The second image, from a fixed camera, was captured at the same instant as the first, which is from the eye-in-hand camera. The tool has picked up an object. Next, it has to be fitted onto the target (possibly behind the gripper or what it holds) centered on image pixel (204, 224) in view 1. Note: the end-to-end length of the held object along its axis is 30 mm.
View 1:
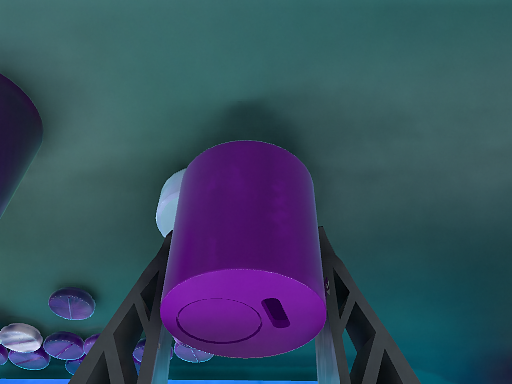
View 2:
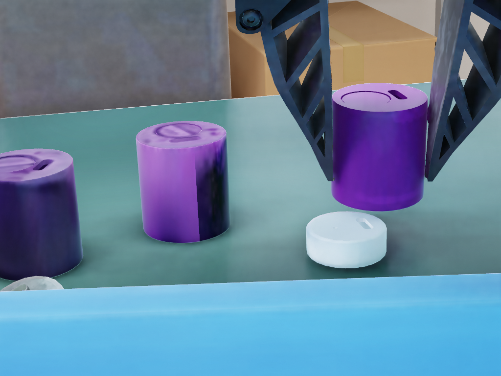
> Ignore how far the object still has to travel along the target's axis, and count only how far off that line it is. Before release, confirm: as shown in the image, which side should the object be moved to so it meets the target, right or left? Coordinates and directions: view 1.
Left

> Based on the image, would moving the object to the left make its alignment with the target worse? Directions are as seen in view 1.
No

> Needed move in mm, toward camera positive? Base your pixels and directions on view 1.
-15.6 mm

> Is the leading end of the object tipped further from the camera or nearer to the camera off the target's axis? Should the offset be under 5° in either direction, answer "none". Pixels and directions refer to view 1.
none

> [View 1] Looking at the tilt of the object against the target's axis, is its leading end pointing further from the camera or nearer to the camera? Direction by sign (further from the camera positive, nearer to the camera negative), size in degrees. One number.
-2

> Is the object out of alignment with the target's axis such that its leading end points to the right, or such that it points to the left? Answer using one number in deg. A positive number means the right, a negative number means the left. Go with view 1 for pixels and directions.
-1

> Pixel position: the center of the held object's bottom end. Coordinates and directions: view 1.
x=247, y=191

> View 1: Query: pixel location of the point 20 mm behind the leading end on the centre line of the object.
x=244, y=269

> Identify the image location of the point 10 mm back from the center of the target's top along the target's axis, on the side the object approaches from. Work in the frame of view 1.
x=200, y=257

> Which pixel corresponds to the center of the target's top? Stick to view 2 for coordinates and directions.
x=346, y=226

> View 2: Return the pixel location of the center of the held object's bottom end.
x=377, y=193

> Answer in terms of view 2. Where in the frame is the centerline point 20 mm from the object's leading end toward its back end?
x=378, y=129

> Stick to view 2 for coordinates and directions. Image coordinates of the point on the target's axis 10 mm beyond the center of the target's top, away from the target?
x=346, y=193

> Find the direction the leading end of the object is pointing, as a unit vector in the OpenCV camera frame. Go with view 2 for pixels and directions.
[0.03, 0.92, 0.39]

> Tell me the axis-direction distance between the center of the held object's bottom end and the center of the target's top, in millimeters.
4.2

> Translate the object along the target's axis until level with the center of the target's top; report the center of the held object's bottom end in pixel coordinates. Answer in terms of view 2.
x=377, y=206

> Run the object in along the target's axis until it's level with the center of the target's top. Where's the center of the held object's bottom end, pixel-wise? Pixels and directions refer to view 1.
x=248, y=177

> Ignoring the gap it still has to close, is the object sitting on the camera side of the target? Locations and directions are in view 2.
No

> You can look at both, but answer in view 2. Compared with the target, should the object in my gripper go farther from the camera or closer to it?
It should go closer to the camera.
